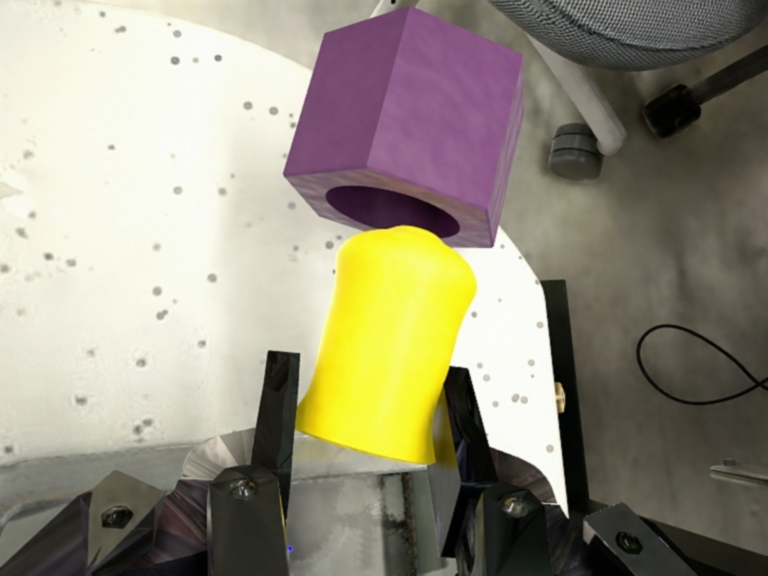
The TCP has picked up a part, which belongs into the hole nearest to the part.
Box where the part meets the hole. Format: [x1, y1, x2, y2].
[210, 100, 650, 540]
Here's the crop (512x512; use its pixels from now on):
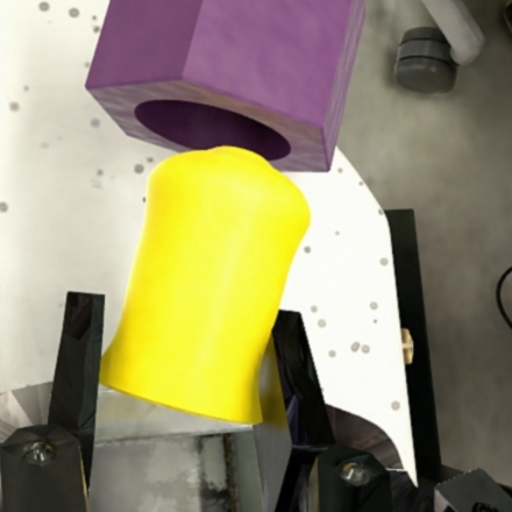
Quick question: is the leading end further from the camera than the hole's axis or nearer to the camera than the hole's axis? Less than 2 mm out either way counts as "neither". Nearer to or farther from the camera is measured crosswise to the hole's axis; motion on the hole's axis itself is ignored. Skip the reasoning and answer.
nearer
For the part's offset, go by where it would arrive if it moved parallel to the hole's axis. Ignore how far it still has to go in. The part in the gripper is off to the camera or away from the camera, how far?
To the camera, 14 mm.
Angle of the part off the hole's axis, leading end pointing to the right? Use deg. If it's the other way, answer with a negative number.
1
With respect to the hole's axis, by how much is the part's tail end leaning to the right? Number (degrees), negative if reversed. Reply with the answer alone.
-1
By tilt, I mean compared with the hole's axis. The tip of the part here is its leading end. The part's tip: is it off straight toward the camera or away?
Toward, by 4°.
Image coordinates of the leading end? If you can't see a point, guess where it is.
(242, 151)
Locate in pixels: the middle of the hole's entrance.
(212, 132)
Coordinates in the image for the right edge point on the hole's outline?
(290, 152)
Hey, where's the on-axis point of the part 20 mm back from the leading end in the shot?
(215, 249)
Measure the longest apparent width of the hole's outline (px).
161
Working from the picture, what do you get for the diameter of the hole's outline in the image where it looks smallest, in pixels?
47
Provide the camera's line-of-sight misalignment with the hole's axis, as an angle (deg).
73
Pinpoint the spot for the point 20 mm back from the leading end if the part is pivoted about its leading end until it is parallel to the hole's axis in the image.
(217, 248)
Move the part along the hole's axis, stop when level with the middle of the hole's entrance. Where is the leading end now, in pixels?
(249, 120)
